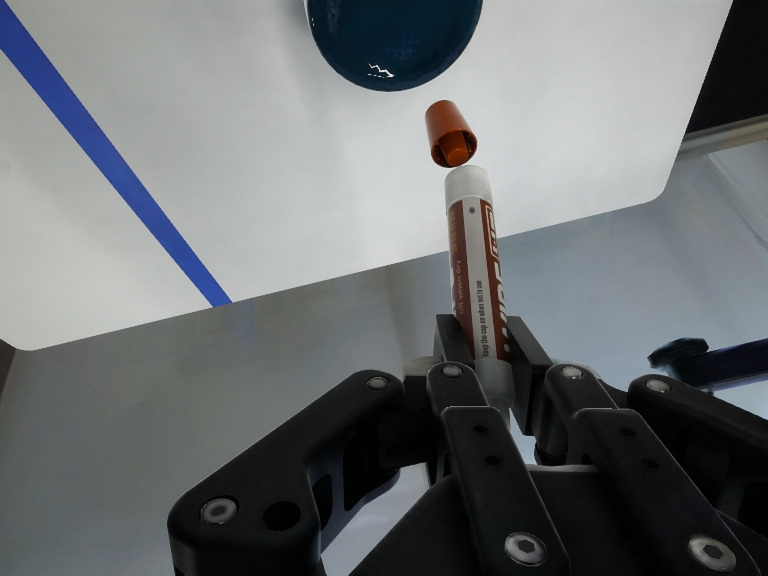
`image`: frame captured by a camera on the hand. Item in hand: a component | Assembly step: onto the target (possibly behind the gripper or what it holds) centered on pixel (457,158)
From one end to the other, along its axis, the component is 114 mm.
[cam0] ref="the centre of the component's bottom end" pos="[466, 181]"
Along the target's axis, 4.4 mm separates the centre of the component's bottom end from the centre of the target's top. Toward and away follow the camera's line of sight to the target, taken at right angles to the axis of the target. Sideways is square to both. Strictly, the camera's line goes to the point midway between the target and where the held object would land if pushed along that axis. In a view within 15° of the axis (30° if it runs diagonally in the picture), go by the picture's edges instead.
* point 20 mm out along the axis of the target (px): [471, 192]
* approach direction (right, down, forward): [-0.15, -0.79, 0.60]
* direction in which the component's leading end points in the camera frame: [0.02, -0.84, 0.55]
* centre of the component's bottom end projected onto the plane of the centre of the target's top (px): [464, 174]
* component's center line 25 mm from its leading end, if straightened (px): [483, 226]

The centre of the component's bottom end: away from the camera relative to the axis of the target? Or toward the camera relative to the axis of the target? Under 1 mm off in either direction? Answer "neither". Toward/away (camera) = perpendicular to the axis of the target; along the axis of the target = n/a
away

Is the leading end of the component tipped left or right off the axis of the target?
right

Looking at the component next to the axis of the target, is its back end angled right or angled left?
left
